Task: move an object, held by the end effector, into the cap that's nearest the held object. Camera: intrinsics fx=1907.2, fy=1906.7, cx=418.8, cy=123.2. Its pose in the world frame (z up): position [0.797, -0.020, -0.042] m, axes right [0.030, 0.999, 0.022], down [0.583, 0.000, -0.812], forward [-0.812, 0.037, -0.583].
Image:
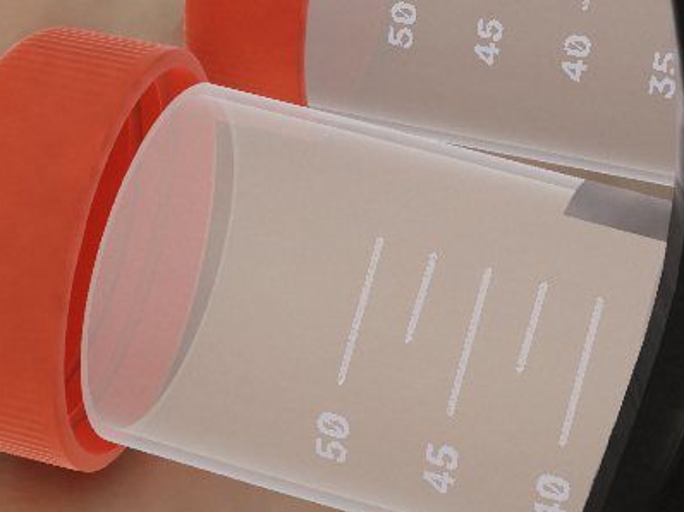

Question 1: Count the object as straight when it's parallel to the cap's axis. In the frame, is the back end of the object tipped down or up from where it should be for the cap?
down
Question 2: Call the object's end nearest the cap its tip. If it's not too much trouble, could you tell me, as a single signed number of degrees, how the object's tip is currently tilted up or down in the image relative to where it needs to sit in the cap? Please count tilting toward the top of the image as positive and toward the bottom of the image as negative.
+3°
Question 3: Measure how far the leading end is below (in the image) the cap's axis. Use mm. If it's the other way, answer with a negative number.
-0.2
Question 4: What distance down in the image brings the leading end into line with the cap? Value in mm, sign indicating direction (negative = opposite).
0.2
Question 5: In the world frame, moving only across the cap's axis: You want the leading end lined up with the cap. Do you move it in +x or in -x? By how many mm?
0.2 mm +x
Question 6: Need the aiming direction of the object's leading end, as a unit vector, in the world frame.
[-0.35, -0.94, 0.04]
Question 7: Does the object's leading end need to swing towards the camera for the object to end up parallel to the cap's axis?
Yes
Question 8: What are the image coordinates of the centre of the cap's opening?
(144, 260)
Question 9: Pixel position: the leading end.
(165, 261)
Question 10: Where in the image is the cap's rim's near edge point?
(79, 246)
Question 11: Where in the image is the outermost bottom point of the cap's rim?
(98, 456)
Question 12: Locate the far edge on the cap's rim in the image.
(197, 271)
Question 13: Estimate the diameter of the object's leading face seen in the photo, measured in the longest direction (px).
370
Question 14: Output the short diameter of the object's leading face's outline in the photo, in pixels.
124
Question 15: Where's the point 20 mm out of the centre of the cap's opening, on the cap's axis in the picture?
(381, 312)
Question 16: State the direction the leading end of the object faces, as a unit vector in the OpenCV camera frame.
[-0.94, -0.24, 0.23]
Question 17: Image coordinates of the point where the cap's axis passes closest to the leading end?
(164, 264)
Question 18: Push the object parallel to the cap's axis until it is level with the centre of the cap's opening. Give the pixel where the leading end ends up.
(144, 257)
